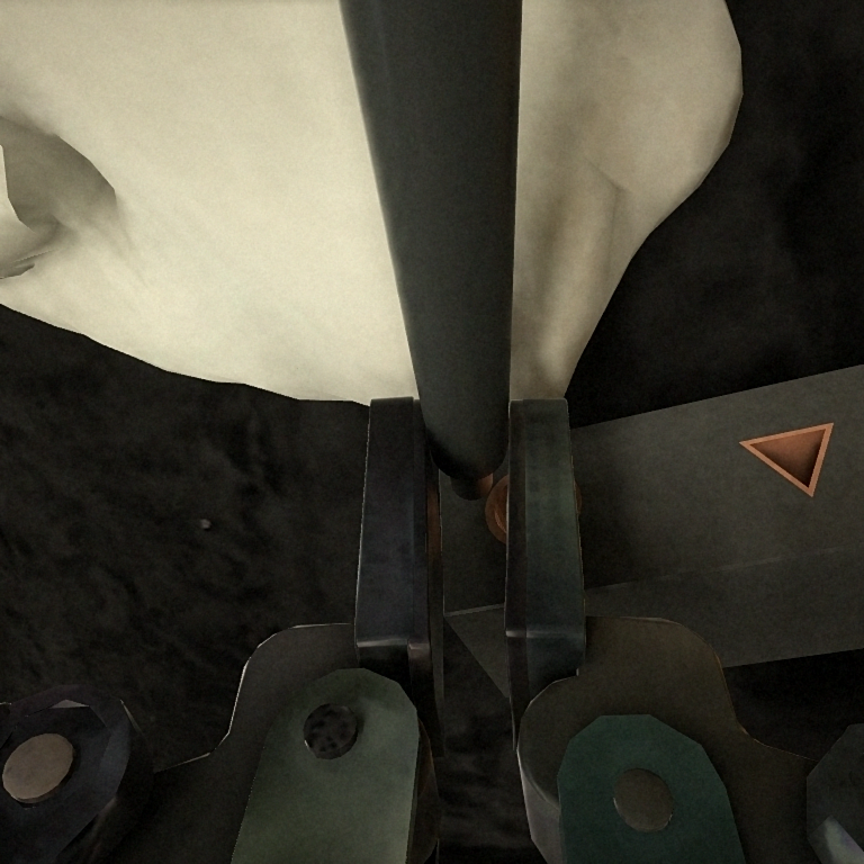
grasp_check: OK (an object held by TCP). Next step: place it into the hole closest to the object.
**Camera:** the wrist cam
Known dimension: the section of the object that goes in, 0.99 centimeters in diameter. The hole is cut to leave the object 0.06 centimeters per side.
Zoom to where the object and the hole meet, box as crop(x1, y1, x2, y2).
crop(320, 240, 710, 630)
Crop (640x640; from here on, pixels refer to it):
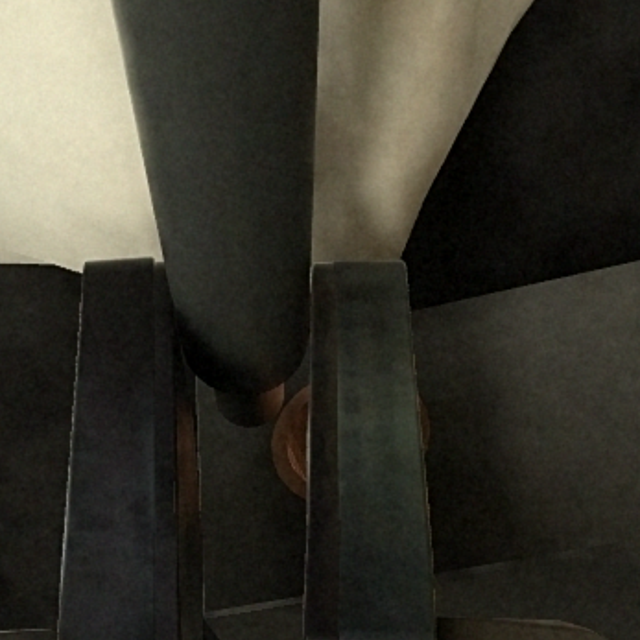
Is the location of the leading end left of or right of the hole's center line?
Left
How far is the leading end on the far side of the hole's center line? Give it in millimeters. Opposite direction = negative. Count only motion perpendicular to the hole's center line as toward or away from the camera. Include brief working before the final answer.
Leading end at [249, 395], hole at [349, 436]
Gap along the axis ≈ 4.0 mm
Pushed straight in, it lands at [261, 419]
Its miss has a component of 52.4 px away from the camera
Scale that way ≈ 9.28 px/mm
Offset = 52.4 / 9.28 = 5.6 mm
Answer: 5.6
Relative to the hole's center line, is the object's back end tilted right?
Yes
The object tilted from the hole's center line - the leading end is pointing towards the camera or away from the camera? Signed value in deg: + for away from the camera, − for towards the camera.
18
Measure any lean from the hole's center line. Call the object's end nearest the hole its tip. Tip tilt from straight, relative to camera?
18° away from the camera.
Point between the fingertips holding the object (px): [263, 340]
